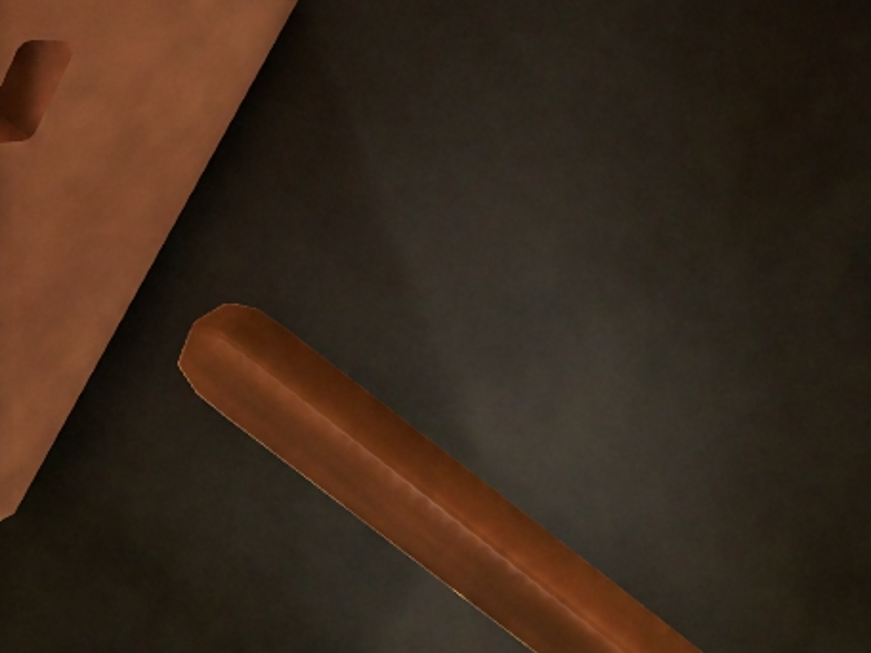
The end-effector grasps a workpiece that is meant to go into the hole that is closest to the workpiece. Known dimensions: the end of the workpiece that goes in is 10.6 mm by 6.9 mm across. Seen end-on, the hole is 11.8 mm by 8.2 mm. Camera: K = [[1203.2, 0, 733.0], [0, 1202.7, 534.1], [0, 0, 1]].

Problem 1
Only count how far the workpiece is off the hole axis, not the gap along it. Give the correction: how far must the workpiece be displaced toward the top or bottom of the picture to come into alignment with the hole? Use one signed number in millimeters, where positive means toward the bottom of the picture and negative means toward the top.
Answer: -8.1 mm
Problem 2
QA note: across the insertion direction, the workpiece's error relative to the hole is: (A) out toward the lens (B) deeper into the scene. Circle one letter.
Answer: B
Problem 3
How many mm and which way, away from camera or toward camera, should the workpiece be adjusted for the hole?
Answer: 6.4 mm toward the camera.
